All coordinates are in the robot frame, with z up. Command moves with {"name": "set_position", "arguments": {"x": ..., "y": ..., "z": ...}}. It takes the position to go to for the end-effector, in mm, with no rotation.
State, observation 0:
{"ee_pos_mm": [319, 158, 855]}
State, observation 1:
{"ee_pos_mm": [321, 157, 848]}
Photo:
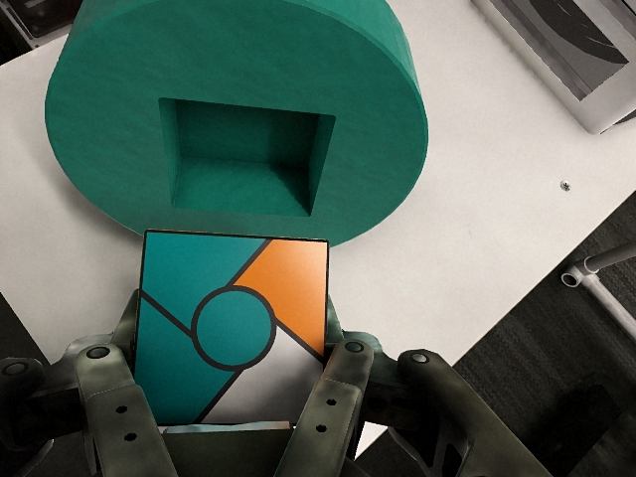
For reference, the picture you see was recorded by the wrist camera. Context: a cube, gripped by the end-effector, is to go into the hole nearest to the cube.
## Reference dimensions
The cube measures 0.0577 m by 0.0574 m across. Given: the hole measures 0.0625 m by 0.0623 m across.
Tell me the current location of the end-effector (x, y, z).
[321, 157, 848]
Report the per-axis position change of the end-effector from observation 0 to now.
[2, -1, -7]
